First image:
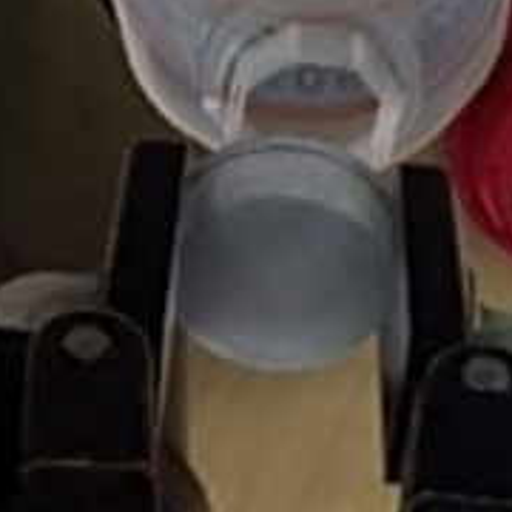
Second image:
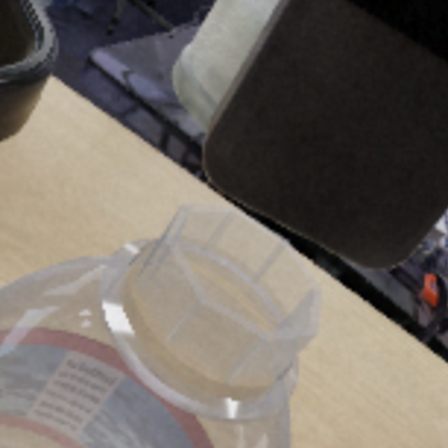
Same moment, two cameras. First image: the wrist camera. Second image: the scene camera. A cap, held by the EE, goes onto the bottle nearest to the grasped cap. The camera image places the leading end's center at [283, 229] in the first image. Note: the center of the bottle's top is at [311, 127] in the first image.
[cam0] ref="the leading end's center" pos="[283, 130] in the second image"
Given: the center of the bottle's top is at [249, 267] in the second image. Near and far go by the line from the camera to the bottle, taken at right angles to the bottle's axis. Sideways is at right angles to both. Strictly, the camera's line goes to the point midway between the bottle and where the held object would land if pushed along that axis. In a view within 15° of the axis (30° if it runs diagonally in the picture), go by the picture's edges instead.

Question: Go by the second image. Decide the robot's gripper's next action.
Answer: Move the cap 6.4 mm to the right and 1.3 mm nearer to the camera. Then guide it straight on.
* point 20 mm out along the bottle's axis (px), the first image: [312, 209]
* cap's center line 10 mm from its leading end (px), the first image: [280, 276]
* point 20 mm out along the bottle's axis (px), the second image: [343, 143]
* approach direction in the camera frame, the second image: [-0.43, 0.74, 0.52]
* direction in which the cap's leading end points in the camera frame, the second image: [-0.42, 0.75, 0.51]
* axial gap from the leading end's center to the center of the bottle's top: 16.4 mm
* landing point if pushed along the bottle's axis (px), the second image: [212, 231]
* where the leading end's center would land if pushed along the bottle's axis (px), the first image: [285, 161]
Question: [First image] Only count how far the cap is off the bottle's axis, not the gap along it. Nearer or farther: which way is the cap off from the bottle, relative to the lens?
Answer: Farther
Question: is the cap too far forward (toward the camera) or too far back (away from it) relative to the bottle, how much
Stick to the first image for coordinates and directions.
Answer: too far back, 5.5 mm
